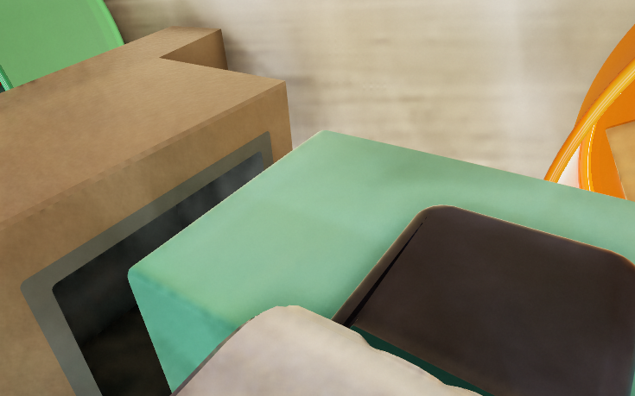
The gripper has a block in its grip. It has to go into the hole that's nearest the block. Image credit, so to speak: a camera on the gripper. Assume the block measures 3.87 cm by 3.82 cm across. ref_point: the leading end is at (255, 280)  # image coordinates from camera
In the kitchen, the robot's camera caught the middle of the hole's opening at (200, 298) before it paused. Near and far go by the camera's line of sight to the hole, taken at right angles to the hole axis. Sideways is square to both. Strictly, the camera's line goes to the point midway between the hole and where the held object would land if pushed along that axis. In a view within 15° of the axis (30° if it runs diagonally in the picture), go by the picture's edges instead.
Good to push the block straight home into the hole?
No. Shift the block 6.6 mm toward the bottom of the picture and 7.8 mm to the far side. Then push it straight in.
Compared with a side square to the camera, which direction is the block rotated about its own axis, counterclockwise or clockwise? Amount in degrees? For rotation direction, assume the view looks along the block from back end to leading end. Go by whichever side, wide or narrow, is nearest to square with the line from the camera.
Clockwise, 35°
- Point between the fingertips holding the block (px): (507, 308)
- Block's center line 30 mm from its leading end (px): (431, 364)
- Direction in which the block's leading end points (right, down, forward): [-0.83, -0.26, 0.50]
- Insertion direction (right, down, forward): [-0.84, -0.26, 0.48]
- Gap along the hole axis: 14.1 mm
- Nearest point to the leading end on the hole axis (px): (259, 329)
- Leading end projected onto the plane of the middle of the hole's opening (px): (194, 252)
